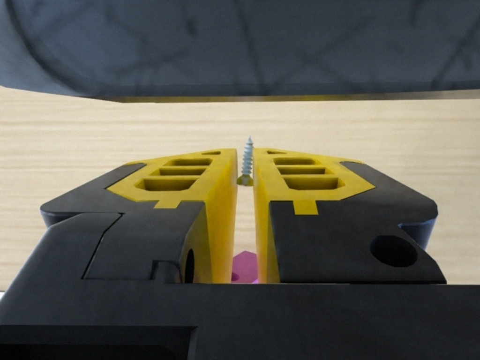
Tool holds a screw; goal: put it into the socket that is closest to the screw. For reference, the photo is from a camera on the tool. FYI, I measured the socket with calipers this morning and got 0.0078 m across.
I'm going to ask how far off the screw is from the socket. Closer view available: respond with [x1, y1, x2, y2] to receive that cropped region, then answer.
[110, 110, 330, 330]
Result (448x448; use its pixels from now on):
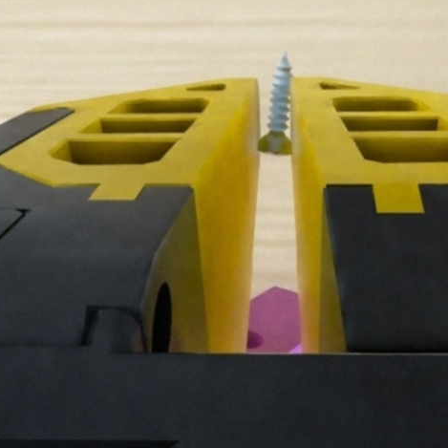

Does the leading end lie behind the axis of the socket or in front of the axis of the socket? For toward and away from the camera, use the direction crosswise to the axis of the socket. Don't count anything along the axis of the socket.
In front

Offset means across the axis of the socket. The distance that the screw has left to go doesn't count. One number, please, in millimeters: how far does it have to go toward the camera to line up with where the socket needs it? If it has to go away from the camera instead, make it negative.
-4.9 mm

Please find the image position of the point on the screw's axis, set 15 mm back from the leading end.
(284, 59)

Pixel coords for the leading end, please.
(274, 153)

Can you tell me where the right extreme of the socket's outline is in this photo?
(264, 341)

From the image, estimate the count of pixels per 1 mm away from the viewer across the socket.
2.4

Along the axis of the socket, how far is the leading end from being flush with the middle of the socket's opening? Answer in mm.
33.8 mm

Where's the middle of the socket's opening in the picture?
(241, 338)

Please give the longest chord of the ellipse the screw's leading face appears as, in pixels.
45 px

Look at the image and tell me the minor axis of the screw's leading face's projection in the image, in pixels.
8 px

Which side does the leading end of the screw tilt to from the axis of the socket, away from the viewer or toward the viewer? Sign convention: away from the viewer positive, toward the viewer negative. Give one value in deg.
+0.5

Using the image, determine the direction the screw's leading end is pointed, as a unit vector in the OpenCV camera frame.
[-0.11, 0.98, 0.17]

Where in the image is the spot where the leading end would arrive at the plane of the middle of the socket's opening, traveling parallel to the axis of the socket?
(249, 352)
